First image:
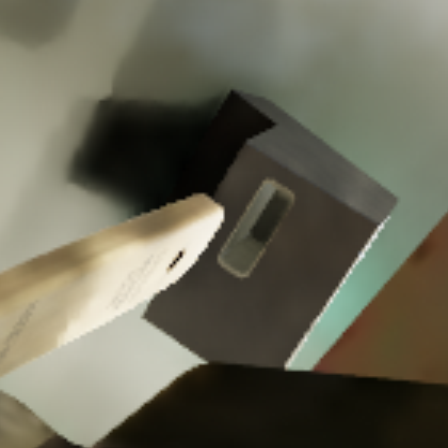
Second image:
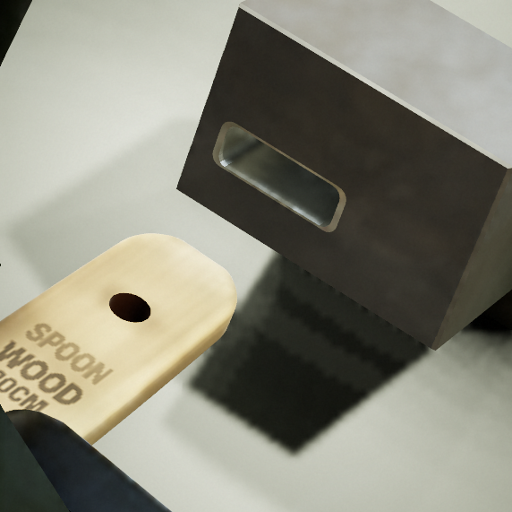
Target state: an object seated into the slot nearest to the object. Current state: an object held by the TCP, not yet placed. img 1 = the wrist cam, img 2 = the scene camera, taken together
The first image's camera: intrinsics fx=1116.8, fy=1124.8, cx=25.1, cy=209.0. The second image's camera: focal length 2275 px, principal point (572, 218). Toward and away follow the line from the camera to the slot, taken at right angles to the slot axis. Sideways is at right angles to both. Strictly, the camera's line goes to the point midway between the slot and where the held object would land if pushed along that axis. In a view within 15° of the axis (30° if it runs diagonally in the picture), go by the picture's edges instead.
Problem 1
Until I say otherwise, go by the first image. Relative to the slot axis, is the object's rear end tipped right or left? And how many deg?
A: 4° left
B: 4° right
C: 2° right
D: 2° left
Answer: A
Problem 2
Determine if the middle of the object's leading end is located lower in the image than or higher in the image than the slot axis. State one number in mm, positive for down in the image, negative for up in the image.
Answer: -3
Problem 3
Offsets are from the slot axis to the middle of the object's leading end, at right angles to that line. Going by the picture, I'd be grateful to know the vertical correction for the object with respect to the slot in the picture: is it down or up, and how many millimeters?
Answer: Down, 3 mm
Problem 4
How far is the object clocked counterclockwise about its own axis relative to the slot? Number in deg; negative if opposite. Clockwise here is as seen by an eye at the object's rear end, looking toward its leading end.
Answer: -3
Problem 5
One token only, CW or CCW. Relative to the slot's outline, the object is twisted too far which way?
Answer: CW
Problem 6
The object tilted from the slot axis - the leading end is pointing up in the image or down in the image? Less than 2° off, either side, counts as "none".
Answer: none
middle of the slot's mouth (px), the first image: (255, 229)
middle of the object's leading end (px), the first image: (197, 232)
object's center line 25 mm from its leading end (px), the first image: (154, 254)
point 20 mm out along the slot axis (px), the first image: (234, 247)
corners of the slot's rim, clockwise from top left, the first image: (265, 181), (294, 199), (245, 276), (218, 258)
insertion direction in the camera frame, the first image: [0.41, -0.17, 0.89]
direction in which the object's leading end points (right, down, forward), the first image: [0.47, -0.16, 0.87]
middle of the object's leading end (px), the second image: (200, 267)
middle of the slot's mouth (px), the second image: (278, 176)
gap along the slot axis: 20 mm
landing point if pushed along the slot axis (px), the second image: (271, 223)
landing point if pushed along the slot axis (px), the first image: (221, 215)
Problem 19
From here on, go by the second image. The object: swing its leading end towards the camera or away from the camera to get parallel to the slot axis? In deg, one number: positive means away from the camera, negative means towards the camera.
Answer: 2
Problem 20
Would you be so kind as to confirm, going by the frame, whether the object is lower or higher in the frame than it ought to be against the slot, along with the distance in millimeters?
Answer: Lower, 6 mm
